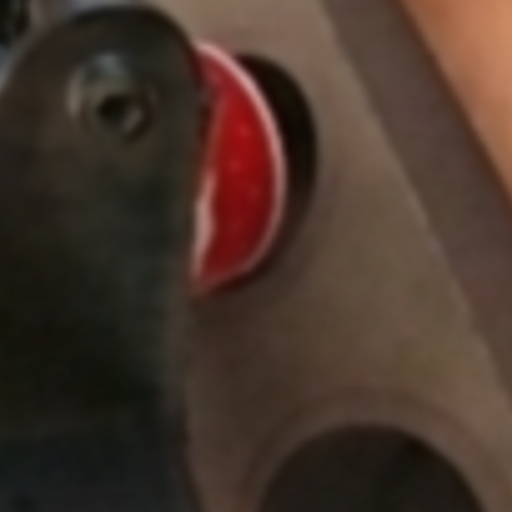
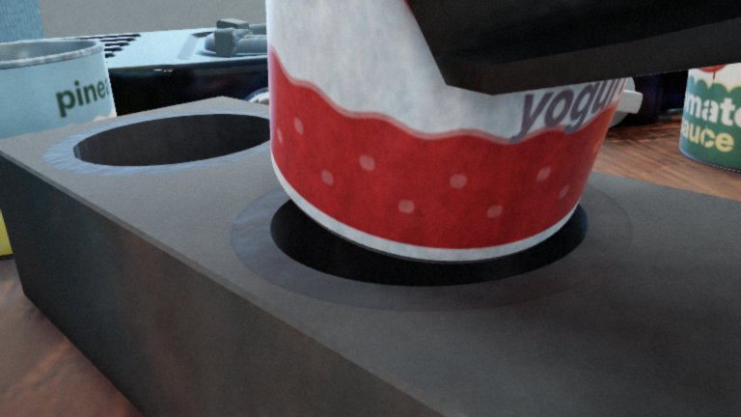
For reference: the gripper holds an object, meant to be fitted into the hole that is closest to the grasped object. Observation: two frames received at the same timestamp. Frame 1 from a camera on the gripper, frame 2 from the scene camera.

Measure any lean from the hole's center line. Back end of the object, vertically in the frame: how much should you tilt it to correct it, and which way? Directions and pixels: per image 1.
20°, up
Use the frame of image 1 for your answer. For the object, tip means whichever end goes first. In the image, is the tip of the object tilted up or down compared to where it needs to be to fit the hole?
up
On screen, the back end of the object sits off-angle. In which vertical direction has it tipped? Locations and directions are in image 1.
Down
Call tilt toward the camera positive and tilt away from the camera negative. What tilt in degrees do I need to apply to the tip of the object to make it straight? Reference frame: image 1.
+8°
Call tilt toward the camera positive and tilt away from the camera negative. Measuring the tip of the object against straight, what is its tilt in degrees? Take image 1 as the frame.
-8°
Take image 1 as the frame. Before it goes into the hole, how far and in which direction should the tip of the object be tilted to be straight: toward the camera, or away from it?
8° toward the camera
